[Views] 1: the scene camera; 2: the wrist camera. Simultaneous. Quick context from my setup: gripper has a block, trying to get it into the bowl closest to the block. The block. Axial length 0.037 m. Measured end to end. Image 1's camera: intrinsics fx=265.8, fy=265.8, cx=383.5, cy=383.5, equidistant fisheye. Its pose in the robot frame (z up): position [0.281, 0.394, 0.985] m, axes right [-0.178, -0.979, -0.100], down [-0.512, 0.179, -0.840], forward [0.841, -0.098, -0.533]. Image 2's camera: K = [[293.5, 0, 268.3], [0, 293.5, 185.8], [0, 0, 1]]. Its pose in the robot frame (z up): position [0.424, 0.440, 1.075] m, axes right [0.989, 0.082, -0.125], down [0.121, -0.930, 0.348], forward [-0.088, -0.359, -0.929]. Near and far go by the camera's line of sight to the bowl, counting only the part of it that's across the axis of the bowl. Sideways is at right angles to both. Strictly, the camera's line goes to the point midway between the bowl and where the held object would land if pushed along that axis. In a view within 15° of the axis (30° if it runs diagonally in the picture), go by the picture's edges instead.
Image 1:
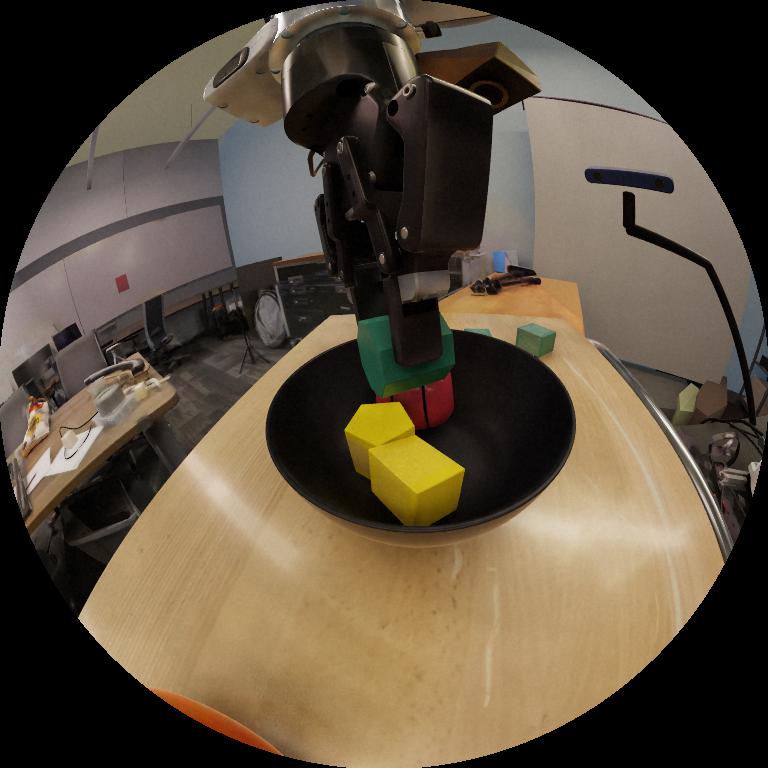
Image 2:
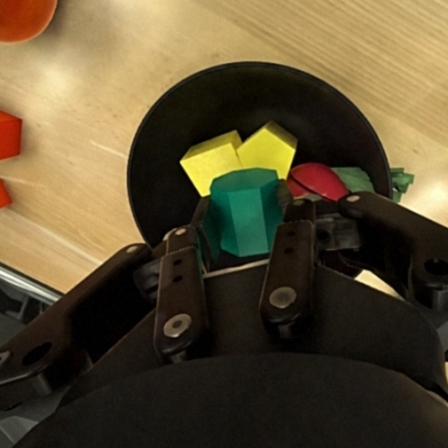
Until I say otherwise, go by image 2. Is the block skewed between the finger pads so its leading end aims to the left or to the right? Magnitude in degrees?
0°

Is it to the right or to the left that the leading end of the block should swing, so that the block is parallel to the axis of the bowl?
Right

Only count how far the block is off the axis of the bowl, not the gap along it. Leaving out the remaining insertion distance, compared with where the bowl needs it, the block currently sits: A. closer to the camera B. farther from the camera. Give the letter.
A

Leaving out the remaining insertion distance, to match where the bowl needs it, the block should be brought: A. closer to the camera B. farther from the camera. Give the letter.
B

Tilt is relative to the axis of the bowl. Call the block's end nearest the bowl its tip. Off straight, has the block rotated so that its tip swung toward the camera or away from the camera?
Away from the camera

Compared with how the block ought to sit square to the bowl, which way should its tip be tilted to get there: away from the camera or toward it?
Toward it
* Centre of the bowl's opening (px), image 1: (419, 386)
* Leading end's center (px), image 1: (408, 383)
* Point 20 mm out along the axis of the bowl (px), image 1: (418, 353)
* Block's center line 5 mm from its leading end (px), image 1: (407, 375)
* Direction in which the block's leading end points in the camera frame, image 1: [0.16, 0.91, 0.37]
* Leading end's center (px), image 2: (249, 196)
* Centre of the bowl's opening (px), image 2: (253, 204)
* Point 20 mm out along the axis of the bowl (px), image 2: (247, 218)
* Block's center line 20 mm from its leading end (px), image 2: (249, 210)
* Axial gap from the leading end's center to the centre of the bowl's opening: 4.2 mm
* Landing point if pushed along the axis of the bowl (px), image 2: (250, 194)
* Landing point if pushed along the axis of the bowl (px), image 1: (408, 390)
